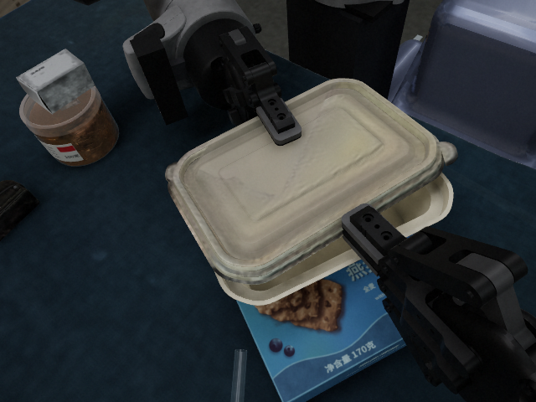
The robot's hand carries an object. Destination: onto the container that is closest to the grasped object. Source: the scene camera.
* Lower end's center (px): [301, 167]
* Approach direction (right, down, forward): [0.08, 0.53, 0.84]
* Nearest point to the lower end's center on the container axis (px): [314, 183]
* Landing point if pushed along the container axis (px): [301, 174]

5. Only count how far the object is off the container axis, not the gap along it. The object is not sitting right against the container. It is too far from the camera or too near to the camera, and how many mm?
Too far from the camera, by 14.5 mm.

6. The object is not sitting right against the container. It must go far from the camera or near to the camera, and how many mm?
Near to the camera, by 14.5 mm.

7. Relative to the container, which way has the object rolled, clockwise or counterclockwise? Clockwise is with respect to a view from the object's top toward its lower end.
Counterclockwise

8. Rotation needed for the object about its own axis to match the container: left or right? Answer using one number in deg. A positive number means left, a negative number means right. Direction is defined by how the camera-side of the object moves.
6.1

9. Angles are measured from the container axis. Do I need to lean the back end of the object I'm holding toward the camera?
Yes.

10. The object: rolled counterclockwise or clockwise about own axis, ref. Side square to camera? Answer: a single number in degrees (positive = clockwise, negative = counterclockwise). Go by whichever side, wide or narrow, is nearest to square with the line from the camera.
-29.0

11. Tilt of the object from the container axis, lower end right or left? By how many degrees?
3.3° right

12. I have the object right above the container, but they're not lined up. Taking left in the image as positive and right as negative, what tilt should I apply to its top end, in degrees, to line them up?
-3.3°

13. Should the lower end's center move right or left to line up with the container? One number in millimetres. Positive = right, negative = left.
9.3
